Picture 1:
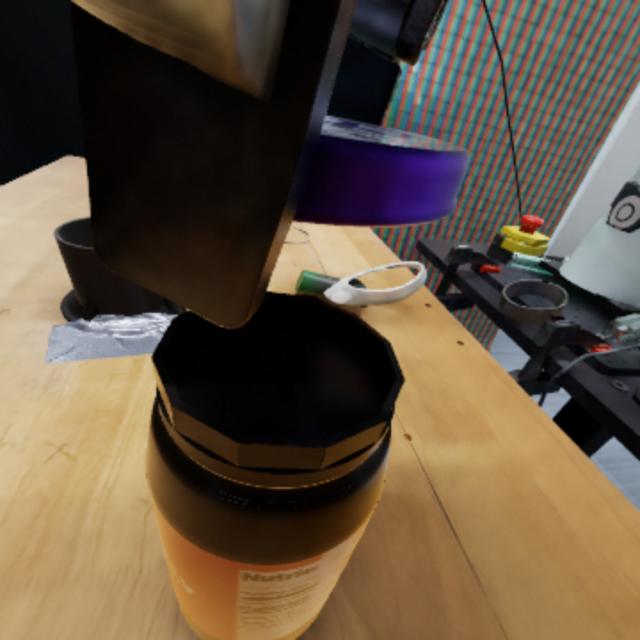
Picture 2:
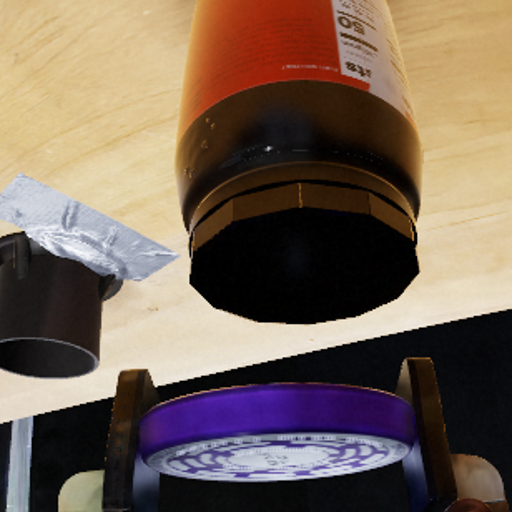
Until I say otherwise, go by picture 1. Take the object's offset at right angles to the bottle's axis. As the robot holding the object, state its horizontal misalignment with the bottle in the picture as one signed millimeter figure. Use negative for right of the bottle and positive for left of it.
+3.7 mm
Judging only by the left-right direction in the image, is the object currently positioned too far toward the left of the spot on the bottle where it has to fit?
Yes
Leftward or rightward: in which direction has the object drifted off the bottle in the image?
Leftward
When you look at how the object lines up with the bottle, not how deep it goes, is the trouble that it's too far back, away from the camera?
Yes
